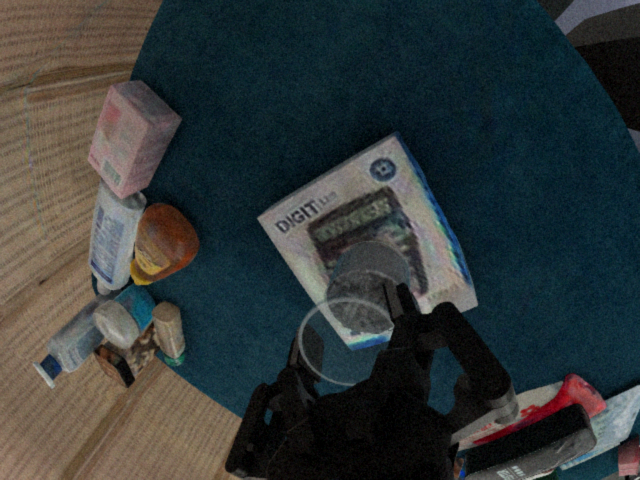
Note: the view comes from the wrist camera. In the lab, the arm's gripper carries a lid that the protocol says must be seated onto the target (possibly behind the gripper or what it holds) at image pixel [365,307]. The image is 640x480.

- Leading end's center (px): (350, 339)
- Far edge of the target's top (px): (358, 336)
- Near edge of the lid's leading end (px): (361, 294)
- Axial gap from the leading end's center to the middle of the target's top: 32 mm
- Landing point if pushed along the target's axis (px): (359, 305)
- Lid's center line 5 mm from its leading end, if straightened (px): (349, 346)
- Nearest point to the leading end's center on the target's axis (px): (357, 341)
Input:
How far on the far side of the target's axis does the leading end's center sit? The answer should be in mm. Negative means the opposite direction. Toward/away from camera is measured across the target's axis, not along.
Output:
0
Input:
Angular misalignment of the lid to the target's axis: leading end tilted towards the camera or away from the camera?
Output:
Away
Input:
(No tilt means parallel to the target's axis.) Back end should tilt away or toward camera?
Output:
away
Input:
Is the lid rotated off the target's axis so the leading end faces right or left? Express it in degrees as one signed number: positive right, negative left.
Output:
-1
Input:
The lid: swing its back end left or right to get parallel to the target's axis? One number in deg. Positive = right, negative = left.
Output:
-1
